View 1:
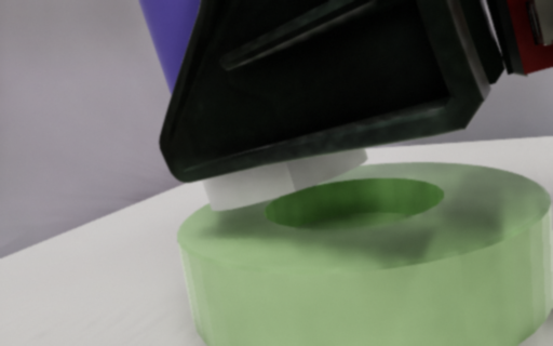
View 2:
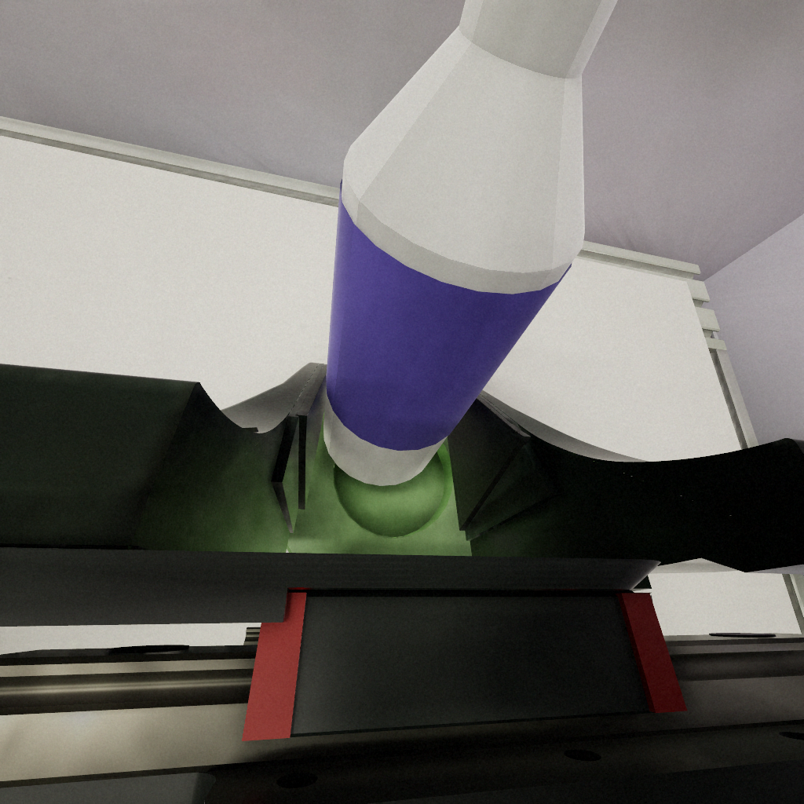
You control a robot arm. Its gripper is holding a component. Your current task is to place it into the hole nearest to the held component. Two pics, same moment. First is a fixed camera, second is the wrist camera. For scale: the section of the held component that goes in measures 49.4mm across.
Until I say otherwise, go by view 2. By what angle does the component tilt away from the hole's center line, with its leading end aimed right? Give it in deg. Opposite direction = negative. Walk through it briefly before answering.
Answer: Leading end at (381, 431)
50 mm back along its center line: (407, 360)
If it were straight, that would be at (405, 386)
The difference has a component of 2.3 px right
At about 3.07 px/mm, that's 2.3 / 3.07 = 0.7 mm
Its rear end leans asin(0.7 / 50) = 1° that way, so its leading end points left
So: -1
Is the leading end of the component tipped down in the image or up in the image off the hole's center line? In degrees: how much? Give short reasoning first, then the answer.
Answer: Leading end at (381, 431)
50 mm back along its center line: (407, 360)
If it were straight, that would be at (405, 386)
The difference has a component of 27.9 px up in the image
At about 2.83 px/mm, that's 27.9 / 2.83 = 9.9 mm
Its rear end leans asin(9.9 / 50) = 11° that way, so its leading end points down in the image
So: 11° down
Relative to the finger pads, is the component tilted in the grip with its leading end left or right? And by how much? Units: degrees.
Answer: 1° left
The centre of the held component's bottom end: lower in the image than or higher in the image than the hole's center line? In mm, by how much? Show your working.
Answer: Leading end at (381, 431), hole at (395, 472)
Gap along the axis ≈ 8.2 mm
Pushed straight in, it lands at (378, 436)
Its miss has a component of 35.5 px up in the image
Scale that way ≈ 2.17 px/mm
Offset = 35.5 / 2.17 = 16.4 mm
So: 16.4 mm higher
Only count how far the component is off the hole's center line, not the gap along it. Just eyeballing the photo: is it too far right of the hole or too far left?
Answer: It's too far left.
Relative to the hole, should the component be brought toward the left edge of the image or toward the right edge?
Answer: It should be brought toward the right edge.
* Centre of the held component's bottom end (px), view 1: (288, 182)
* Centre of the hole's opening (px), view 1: (351, 199)
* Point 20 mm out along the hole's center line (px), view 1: (343, 135)
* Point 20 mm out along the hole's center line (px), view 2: (404, 463)
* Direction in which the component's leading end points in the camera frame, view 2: [-0.22, 0.53, 0.82]
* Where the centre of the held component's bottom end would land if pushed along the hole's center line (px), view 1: (292, 208)
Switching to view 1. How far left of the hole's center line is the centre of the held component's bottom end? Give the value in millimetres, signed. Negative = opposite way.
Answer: 18.2
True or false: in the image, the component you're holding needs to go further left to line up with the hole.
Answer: False
